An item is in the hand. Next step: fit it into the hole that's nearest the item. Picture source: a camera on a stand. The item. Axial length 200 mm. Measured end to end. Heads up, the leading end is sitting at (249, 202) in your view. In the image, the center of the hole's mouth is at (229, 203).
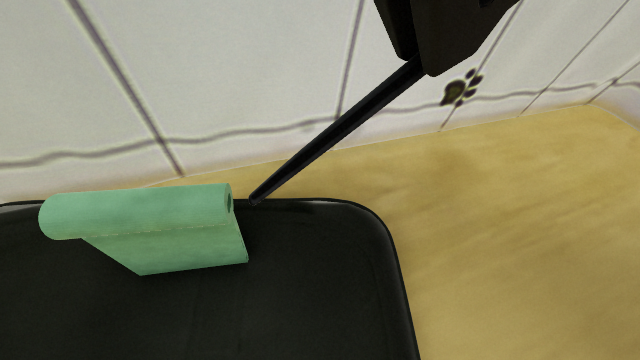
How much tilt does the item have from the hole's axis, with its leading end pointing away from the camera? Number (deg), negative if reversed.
23
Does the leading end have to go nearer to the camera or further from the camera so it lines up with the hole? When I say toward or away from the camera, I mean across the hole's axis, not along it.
Further
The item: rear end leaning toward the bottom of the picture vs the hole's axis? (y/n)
No
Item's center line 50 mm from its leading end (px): (382, 96)
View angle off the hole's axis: 78°
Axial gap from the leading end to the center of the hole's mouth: 7 mm
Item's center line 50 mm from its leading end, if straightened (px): (398, 190)
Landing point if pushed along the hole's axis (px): (225, 204)
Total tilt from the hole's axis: 38°
